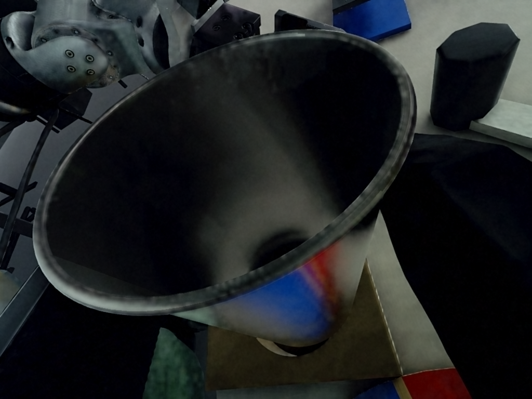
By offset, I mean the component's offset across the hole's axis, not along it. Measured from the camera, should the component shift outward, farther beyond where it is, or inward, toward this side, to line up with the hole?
Outward
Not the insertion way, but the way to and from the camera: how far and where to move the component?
9.7 mm farther from the camera
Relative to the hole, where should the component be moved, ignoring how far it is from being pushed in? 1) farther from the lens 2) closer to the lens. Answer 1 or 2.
1
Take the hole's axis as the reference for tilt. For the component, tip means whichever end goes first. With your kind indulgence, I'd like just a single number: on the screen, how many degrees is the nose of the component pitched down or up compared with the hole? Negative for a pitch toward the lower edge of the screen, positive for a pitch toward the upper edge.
-10°
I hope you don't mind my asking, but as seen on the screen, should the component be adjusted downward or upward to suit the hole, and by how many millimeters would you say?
Downward, 5.5 mm
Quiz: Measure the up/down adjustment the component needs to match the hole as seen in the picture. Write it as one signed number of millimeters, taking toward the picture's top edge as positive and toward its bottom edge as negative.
-5.5 mm
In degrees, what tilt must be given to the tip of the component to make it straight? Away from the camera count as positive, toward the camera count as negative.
-4°
